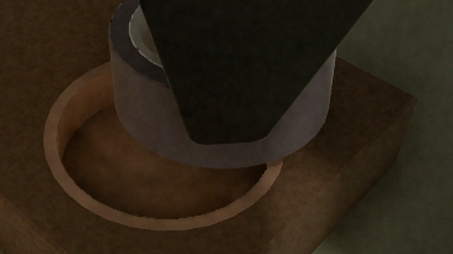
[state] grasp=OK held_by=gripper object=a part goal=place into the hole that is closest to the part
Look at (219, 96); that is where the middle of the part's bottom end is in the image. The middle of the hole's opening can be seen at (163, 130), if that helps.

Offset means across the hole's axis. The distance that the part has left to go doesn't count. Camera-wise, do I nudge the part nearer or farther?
nearer
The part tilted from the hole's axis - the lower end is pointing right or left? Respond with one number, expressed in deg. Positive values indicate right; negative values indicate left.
3
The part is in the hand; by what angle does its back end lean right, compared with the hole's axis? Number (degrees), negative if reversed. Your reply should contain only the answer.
-3
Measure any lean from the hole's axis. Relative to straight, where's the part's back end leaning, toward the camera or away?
It's leaning away from the camera.
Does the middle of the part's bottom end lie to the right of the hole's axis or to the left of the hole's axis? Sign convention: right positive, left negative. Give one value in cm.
0.93
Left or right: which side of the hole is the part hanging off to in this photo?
right
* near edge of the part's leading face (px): (218, 170)
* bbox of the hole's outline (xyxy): [55, 60, 272, 218]
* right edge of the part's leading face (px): (328, 97)
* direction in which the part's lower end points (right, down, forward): [0.07, 0.80, 0.60]
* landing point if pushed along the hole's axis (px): (218, 110)
